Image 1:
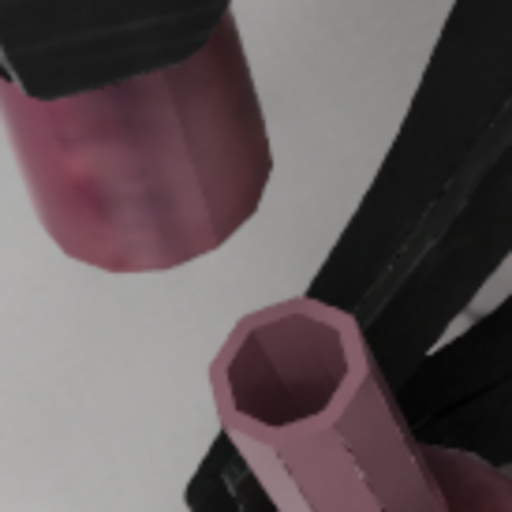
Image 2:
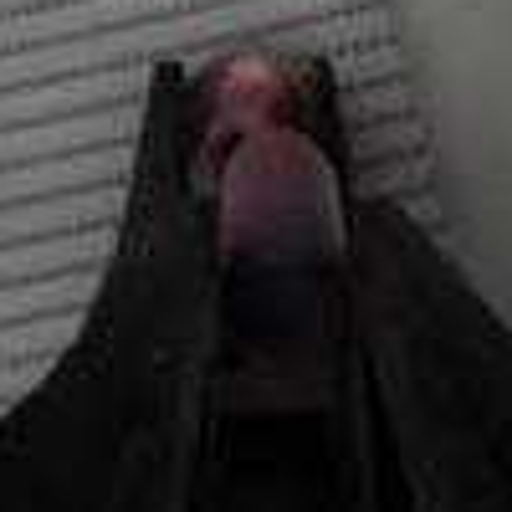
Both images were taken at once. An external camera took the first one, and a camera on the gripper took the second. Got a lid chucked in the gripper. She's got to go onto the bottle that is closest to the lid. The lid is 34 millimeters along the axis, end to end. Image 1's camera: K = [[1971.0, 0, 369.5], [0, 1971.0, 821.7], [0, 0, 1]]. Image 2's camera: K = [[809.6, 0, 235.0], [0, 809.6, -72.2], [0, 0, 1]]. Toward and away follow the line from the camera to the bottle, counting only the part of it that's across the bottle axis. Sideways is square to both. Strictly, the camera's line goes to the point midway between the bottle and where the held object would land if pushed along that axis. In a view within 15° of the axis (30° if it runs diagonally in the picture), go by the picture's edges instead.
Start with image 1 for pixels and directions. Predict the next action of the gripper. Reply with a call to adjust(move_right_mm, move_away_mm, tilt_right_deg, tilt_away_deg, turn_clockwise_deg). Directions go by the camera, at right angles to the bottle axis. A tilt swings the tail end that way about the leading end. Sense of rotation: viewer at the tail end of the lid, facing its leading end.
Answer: adjust(1.3, -7.2, -9, -1, 0)
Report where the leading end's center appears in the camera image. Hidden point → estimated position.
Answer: (156, 185)
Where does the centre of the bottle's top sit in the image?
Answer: (287, 368)
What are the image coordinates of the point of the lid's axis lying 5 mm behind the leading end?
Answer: (138, 131)
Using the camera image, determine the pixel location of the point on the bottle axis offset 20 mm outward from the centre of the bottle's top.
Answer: (192, 206)
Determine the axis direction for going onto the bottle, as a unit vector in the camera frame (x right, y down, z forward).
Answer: [0.26, 0.31, 0.91]
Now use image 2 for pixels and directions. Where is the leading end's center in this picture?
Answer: (279, 180)
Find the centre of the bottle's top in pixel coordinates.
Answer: (235, 160)
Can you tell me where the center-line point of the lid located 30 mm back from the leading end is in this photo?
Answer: (284, 297)
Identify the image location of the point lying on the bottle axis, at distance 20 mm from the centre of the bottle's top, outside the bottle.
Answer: (228, 195)
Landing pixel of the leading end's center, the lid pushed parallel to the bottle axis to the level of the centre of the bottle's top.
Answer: (278, 155)
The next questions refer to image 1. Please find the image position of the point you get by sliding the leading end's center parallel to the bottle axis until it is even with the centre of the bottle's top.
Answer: (231, 310)
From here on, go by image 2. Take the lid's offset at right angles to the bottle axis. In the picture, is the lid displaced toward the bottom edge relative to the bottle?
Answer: No
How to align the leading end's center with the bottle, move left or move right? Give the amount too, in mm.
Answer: left, 7.2 mm
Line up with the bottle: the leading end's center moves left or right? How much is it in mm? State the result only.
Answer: left, 7.2 mm
